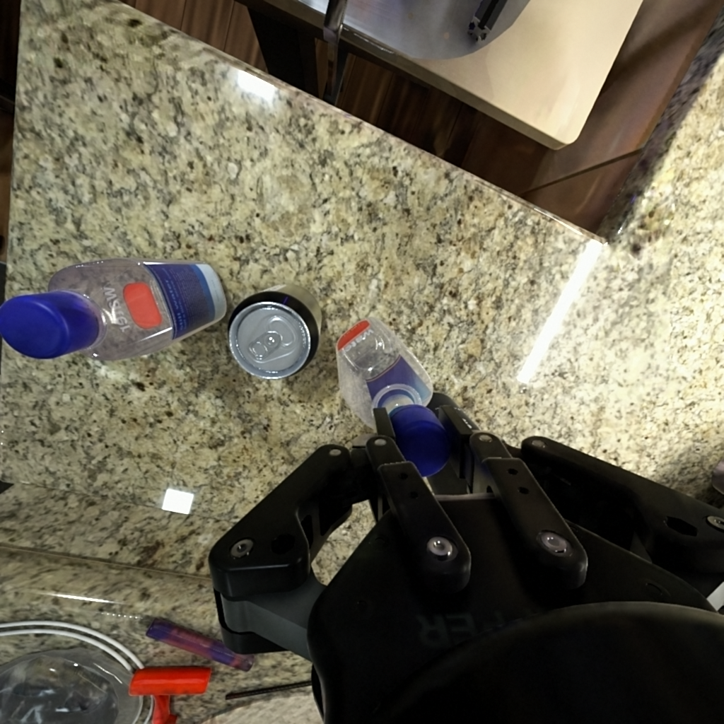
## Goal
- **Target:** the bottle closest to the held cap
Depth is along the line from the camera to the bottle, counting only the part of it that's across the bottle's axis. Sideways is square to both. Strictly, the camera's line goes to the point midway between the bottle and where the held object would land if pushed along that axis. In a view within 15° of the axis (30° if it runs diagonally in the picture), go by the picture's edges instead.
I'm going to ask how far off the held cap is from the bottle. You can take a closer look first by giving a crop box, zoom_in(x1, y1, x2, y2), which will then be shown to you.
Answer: zoom_in(370, 380, 470, 480)
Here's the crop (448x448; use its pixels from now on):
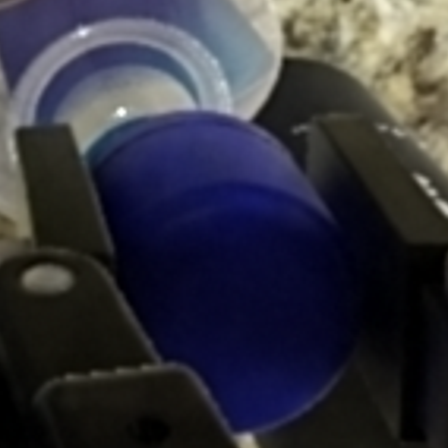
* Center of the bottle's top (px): (151, 189)
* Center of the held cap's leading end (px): (186, 226)
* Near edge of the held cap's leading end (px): (135, 121)
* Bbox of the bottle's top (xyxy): [56, 102, 244, 273]
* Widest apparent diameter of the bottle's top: 193 px
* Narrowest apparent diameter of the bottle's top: 167 px
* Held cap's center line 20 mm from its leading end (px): (225, 307)
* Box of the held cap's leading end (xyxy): [62, 108, 310, 339]
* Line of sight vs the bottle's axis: 32°
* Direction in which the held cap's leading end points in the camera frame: [-0.05, -0.22, 0.97]
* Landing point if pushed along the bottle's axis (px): (163, 179)

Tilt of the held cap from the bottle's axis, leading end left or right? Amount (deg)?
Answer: Right, 1°

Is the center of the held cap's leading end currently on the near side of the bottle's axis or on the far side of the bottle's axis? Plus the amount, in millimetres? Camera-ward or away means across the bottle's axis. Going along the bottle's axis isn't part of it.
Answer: Near side, 1 mm
